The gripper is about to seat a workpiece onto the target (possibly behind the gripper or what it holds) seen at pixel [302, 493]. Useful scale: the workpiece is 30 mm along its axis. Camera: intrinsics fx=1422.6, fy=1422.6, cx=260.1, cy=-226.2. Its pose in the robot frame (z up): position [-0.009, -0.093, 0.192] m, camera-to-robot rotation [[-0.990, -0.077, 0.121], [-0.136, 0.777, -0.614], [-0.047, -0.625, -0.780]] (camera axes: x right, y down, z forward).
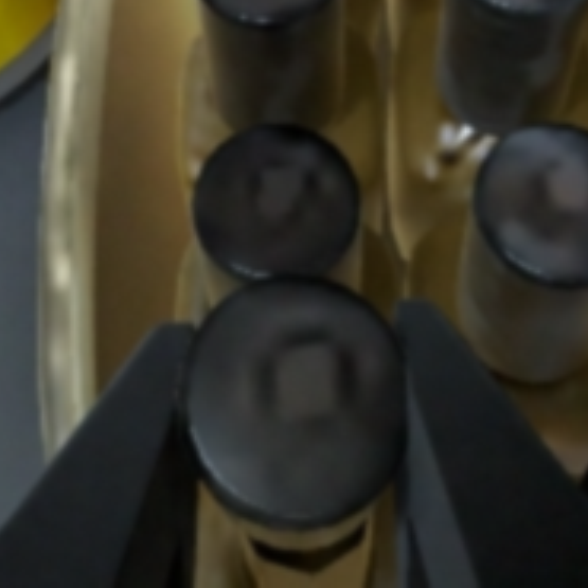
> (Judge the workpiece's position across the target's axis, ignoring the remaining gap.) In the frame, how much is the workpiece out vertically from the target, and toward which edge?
3.4 mm, toward the top edge
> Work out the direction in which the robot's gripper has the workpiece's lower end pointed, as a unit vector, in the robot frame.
[0.04, -0.14, -0.99]
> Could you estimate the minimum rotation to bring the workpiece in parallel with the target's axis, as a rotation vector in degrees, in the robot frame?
[8, 2, 0]
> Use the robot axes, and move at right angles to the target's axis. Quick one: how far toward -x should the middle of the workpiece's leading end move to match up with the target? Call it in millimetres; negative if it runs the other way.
0.8
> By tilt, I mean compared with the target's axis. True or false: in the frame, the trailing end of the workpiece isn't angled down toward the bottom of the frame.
False
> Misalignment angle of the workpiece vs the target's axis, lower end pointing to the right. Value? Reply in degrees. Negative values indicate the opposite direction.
-1.1
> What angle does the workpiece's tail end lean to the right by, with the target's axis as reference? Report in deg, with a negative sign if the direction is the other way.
1.1
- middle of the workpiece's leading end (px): (297, 442)
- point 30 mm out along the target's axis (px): (291, 389)
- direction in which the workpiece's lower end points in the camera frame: [0.03, 0.51, 0.86]
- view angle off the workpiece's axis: 5.4°
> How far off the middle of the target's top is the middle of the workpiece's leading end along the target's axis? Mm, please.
Hard to tell when looking along the axis: about 0 to 10 mm. A look from the side would help.
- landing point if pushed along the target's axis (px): (298, 449)
